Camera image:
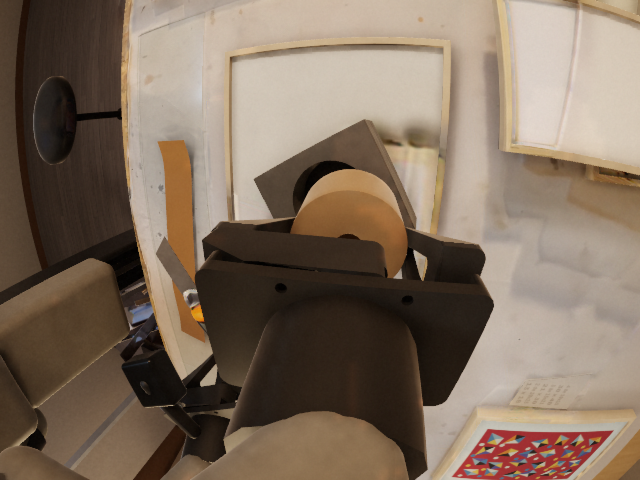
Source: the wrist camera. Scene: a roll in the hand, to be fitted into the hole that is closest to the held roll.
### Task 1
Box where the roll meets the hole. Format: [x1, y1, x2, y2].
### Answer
[240, 80, 480, 320]
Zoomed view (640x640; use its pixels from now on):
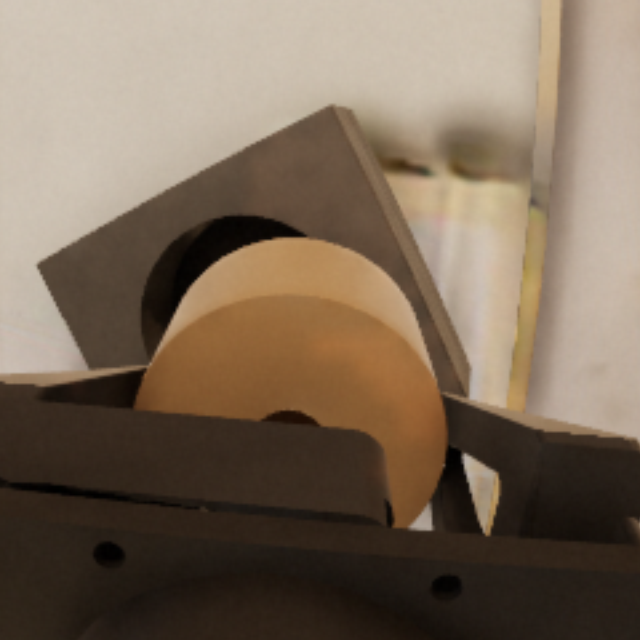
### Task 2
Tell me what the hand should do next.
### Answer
Tilt the roll's tail end 11° left and 6° up in the image, pivoting on its leading end. Move the roll 22.3 mm left and 0.8 mm up in the image. Then slide it straight in.
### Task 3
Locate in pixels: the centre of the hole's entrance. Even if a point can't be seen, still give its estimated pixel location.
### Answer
(245, 327)
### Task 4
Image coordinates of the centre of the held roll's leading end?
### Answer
(295, 362)
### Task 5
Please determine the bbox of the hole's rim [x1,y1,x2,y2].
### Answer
[140, 215, 356, 434]
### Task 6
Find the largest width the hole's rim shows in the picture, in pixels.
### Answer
225 px
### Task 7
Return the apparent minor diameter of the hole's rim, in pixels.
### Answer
209 px
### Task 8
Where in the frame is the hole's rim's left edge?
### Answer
(140, 320)
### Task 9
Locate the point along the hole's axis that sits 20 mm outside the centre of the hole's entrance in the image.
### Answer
(226, 343)
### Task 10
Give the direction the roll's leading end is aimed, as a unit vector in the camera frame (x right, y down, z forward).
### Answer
[0.12, -0.45, 0.89]
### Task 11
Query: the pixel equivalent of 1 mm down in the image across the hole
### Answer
3.2
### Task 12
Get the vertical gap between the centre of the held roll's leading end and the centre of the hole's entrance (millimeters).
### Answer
30.4 mm
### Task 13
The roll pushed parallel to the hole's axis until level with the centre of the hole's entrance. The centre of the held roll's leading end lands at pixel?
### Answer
(316, 336)
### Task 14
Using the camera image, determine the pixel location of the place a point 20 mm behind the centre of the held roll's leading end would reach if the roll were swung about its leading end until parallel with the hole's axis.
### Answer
(277, 383)
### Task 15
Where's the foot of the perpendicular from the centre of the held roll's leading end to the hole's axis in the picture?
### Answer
(214, 352)
